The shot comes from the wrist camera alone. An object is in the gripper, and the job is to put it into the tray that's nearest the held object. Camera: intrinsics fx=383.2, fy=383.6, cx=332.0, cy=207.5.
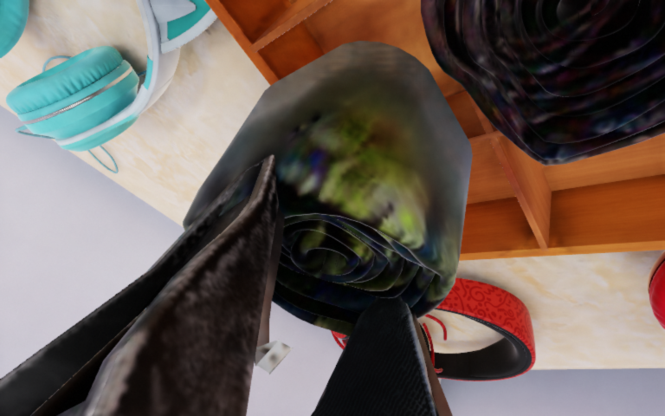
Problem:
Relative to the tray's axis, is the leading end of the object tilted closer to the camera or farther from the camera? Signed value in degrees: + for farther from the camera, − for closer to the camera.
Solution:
-1

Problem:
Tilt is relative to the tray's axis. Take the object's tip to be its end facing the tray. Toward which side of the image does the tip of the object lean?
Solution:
Left

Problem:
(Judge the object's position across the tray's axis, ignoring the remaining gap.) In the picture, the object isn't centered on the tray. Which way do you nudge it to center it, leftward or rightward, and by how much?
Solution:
Leftward, 9.0 mm

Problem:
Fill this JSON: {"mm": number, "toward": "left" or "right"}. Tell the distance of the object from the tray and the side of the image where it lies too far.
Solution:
{"mm": 9.0, "toward": "right"}
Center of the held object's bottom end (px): [362, 142]
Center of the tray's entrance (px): [367, 90]
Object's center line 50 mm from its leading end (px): [327, 243]
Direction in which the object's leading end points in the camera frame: [0.29, -0.78, 0.55]
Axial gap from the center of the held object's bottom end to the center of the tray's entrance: 32.4 mm
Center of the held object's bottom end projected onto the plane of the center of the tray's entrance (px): [385, 97]
